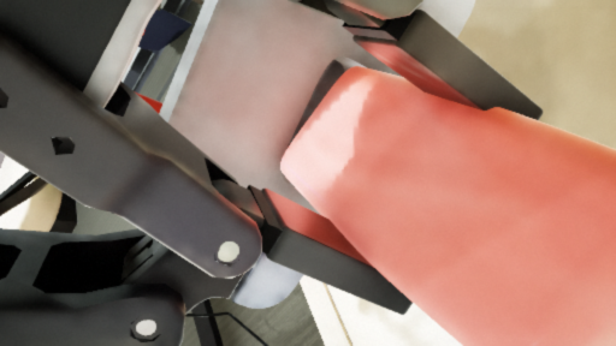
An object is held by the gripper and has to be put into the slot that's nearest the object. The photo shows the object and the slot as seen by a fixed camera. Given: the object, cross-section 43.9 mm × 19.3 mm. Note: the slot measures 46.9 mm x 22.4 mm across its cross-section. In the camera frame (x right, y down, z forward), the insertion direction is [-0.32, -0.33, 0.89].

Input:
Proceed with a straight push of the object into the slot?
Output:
No. Twist the object 12° counterclockwise, as seen from its back end. Then slide it straight in.

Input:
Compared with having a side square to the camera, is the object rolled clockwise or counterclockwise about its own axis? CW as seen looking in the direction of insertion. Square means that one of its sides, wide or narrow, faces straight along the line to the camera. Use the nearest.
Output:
Clockwise

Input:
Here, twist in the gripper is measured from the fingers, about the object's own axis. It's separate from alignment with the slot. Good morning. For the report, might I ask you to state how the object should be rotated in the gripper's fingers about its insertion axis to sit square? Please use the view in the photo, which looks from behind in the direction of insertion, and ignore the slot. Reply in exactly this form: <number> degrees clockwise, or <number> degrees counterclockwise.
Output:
6 degrees counterclockwise

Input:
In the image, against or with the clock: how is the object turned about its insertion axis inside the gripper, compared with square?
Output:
with the clock
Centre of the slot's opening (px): (329, 128)
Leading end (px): (332, 129)
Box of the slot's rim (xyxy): [280, 58, 379, 192]
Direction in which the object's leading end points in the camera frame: [-0.33, -0.32, 0.89]
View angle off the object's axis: 26°
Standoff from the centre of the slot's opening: 0.3 cm
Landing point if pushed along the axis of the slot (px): (329, 127)
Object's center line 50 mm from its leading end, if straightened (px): (413, 181)
